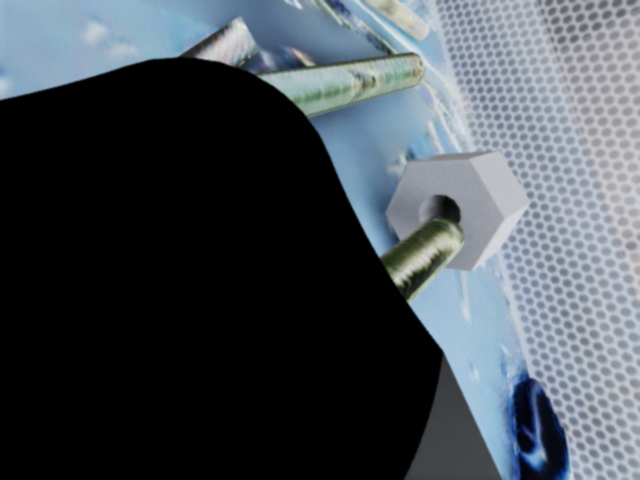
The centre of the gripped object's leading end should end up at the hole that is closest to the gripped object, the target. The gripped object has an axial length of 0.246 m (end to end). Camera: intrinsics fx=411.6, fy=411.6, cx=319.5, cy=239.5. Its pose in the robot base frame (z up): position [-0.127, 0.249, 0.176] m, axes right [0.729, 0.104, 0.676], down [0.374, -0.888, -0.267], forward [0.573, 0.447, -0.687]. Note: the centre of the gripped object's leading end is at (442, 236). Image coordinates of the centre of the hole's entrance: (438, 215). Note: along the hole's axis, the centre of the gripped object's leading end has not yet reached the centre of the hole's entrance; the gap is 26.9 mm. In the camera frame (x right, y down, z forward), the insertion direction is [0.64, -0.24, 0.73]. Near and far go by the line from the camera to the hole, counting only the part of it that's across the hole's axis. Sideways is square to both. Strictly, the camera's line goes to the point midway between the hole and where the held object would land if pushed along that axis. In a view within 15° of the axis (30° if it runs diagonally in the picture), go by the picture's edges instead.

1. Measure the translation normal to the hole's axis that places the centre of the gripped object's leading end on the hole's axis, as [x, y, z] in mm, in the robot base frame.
[-6.5, 8.4, -10.9]
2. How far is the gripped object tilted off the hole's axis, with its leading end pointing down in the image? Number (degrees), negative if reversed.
-6
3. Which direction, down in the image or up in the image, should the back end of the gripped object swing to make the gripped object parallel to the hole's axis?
Up
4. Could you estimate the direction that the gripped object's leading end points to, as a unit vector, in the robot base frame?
[0.73, 0.69, -0.03]
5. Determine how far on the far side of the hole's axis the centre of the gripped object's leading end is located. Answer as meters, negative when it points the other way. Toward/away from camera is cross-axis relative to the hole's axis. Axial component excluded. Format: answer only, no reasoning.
-0.0094
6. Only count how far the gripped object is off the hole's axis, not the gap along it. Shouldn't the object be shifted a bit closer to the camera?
No
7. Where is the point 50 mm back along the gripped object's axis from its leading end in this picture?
(404, 270)
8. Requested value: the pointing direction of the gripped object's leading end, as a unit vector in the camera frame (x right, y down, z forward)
[0.58, -0.33, 0.75]
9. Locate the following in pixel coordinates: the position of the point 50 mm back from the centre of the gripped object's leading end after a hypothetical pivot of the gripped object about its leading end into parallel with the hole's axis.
(397, 261)
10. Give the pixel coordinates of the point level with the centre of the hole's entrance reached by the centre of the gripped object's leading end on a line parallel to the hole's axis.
(460, 226)
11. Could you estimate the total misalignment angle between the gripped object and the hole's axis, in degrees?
6 degrees
